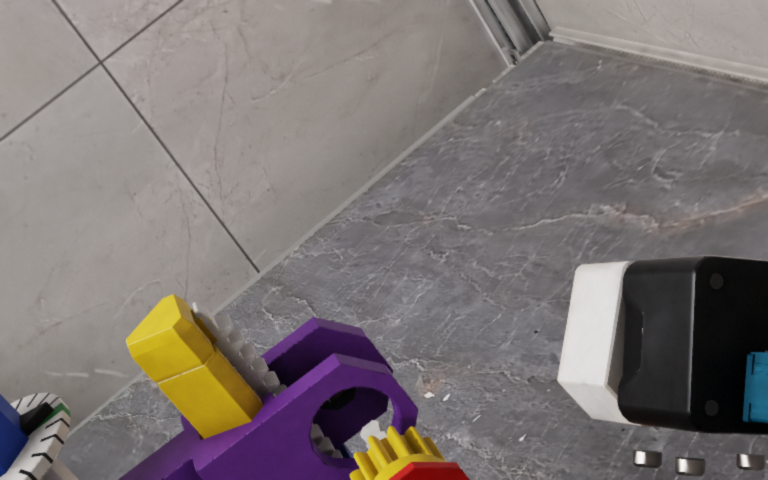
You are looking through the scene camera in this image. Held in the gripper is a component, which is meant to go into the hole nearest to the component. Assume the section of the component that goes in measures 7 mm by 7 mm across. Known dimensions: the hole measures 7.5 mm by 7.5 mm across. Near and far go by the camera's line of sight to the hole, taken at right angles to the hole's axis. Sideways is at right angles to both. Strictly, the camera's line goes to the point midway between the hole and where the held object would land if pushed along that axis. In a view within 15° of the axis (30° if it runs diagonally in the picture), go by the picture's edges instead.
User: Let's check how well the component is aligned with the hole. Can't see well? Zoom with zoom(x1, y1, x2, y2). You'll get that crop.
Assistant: zoom(260, 310, 430, 480)
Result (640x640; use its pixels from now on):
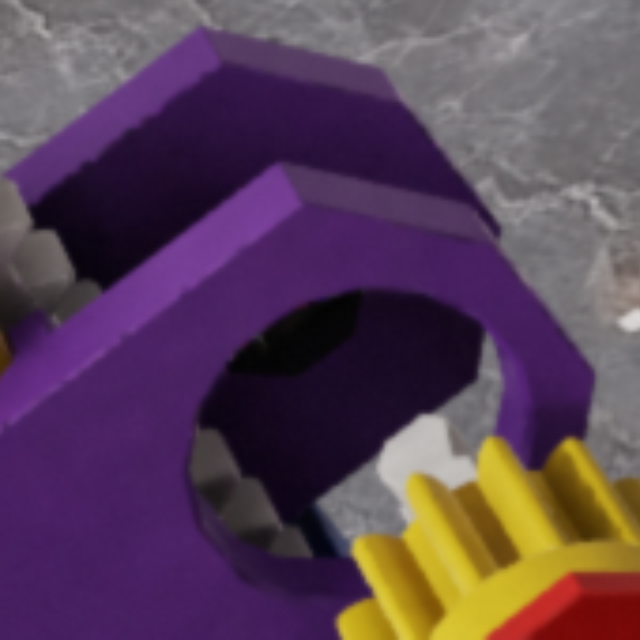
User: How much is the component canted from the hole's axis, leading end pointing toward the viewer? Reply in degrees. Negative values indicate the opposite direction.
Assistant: 1
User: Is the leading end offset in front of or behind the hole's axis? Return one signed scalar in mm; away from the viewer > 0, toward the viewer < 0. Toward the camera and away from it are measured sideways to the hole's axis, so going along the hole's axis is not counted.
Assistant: -1
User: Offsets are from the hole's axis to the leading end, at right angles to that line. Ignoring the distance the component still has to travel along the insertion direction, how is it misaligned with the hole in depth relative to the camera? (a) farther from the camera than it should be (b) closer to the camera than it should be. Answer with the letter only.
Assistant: b
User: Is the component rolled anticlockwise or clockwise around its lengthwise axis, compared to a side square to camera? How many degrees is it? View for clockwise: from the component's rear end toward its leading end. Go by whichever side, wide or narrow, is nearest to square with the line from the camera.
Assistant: anticlockwise, 7°
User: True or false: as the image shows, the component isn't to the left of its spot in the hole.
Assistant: True
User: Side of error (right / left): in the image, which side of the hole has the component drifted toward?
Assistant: Right
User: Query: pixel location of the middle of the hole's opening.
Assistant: [278, 297]
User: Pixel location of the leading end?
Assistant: [418, 445]
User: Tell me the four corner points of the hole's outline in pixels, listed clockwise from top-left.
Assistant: [219, 292], [290, 241], [336, 301], [266, 352]
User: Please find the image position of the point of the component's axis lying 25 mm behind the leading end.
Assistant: [512, 601]
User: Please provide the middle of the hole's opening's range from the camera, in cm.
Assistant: 45.2 cm
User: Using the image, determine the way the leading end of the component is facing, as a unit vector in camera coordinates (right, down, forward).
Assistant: [-0.30, -0.36, 0.88]
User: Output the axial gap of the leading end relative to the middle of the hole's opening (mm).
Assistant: 33 mm
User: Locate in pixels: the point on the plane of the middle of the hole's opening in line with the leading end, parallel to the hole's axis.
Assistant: [317, 266]
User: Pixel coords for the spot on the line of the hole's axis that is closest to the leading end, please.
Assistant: [375, 478]
